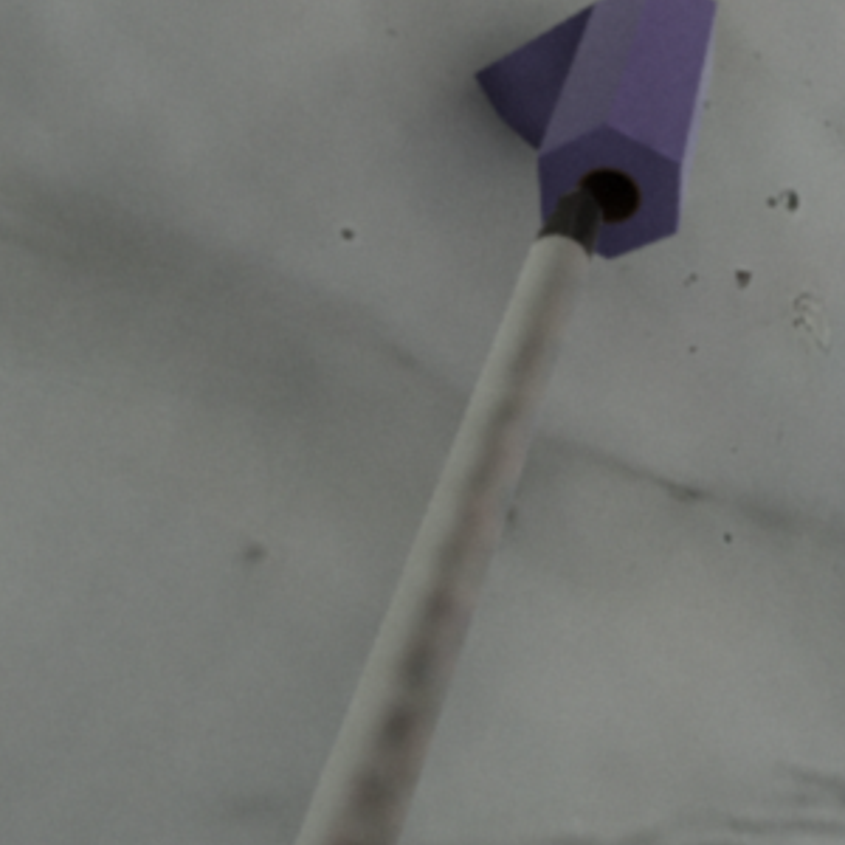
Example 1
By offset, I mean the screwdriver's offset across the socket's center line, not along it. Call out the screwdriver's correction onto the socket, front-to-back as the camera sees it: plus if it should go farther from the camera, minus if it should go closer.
+3.3 mm

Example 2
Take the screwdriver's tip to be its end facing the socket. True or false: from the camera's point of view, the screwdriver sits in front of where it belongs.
True

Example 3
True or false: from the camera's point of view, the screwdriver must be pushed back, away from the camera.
True

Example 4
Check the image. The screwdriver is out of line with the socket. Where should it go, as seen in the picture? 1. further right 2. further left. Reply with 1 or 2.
1

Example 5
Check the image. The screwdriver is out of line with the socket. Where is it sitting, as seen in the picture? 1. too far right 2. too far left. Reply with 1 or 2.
2

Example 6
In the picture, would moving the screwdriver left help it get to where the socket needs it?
No
